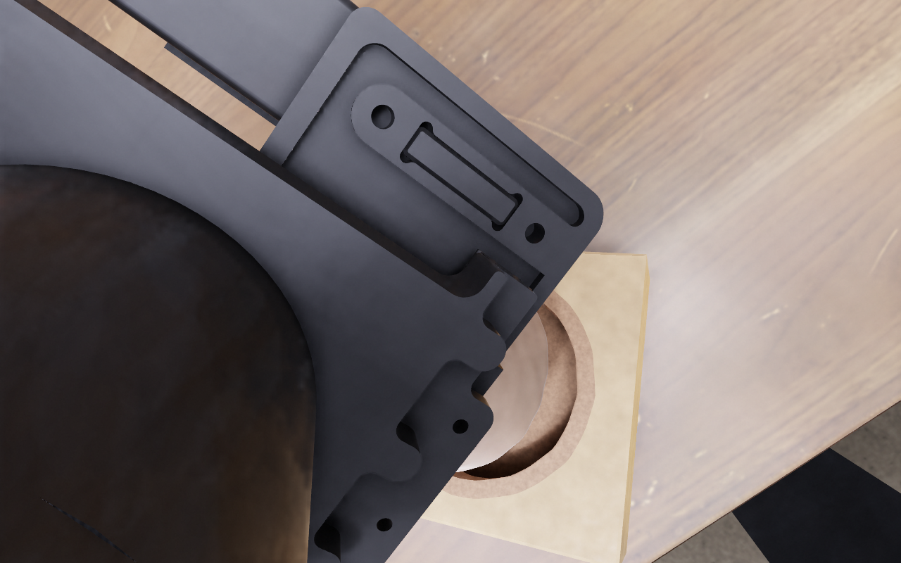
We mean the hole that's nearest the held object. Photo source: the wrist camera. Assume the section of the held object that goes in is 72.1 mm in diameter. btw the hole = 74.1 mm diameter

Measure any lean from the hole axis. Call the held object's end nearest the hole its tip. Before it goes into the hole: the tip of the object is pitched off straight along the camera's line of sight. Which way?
Toward the lens
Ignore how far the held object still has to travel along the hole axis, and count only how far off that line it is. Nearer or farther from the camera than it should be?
farther
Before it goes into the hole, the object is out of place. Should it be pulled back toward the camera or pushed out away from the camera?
Pulled back
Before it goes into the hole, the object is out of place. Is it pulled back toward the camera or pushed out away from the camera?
Pushed out
